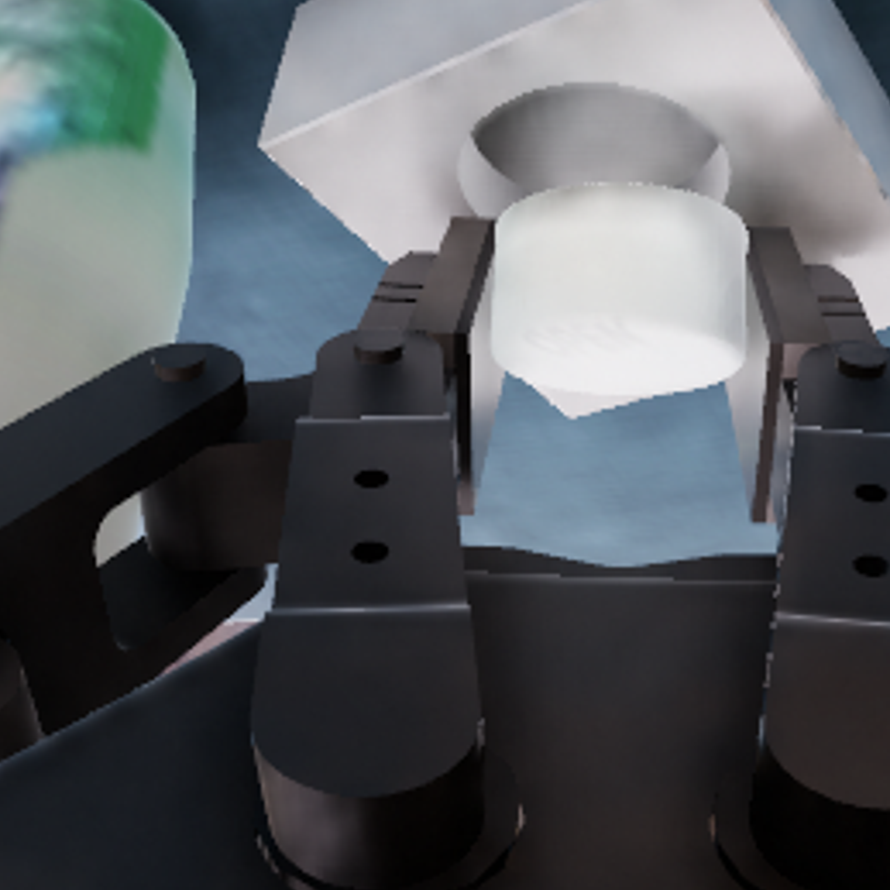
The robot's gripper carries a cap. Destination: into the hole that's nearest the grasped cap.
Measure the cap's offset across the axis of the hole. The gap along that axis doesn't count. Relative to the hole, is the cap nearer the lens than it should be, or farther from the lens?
Farther
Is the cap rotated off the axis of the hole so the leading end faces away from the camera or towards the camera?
towards
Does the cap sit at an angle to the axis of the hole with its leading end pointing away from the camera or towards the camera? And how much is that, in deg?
towards, 16°
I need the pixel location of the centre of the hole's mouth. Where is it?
(593, 179)
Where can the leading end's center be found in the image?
(621, 234)
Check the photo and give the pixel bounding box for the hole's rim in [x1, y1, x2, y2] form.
[459, 82, 729, 260]
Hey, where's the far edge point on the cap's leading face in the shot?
(619, 278)
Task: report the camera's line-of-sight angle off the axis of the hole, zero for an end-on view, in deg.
49°
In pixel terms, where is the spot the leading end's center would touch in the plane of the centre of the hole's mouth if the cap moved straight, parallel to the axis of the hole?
(621, 195)
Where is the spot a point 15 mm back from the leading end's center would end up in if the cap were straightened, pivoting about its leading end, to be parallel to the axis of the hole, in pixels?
(620, 337)
